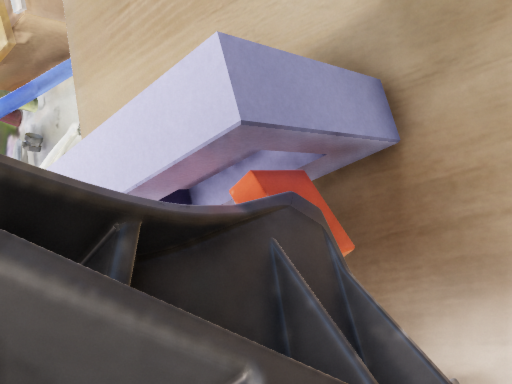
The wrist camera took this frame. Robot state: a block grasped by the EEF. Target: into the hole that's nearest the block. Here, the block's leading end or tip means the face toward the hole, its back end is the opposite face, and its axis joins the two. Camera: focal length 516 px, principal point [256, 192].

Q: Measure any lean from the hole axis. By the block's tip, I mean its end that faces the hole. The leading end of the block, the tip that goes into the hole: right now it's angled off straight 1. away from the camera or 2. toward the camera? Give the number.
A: 1

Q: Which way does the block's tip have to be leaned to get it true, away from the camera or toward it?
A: Toward

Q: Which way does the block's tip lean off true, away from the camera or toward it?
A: Away

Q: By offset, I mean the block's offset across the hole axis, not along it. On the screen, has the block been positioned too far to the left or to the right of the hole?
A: It has been positioned too far to the left.

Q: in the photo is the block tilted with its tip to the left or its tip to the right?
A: left

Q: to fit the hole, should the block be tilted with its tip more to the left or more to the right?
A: right
